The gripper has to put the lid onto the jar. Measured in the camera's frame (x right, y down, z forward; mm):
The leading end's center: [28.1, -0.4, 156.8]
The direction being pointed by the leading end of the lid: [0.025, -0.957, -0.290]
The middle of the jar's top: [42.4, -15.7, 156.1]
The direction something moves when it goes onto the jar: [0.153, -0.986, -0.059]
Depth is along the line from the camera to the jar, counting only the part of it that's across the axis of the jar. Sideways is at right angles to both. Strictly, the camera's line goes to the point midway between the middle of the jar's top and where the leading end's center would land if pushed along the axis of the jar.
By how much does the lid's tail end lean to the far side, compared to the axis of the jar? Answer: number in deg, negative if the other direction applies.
15
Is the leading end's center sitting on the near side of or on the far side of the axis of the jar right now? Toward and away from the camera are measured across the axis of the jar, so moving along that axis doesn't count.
near side
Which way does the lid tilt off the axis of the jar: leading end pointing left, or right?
left
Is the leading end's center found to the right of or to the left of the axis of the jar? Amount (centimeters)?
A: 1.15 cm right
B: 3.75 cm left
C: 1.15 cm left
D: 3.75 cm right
C
